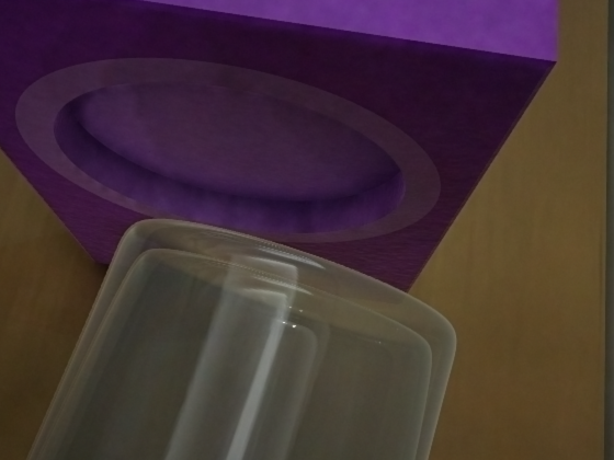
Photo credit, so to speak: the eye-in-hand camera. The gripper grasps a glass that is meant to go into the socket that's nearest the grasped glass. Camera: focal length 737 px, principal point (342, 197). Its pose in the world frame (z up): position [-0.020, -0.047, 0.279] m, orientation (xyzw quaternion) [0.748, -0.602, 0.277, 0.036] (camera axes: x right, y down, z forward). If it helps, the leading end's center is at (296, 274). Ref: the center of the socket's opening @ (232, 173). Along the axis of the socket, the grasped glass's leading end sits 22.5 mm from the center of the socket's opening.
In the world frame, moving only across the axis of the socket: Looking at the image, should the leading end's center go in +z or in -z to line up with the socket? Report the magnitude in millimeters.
7.0 mm -z
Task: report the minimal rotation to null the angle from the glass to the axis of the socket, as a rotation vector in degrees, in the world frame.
[0, 10, 7]
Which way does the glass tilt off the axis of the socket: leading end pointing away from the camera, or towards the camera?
Towards
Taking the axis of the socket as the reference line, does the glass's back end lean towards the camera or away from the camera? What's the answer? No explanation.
Away
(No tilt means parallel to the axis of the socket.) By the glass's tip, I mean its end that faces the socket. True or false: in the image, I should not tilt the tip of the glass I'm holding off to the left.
False
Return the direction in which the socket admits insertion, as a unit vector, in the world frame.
[1.00, 0.00, 0.00]
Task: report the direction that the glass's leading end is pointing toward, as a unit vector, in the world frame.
[0.98, -0.12, 0.18]
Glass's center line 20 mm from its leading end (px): (267, 359)
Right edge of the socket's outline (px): (401, 202)
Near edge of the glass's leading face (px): (307, 247)
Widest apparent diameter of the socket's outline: 356 px
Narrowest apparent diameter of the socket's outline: 137 px
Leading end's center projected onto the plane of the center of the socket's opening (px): (309, 184)
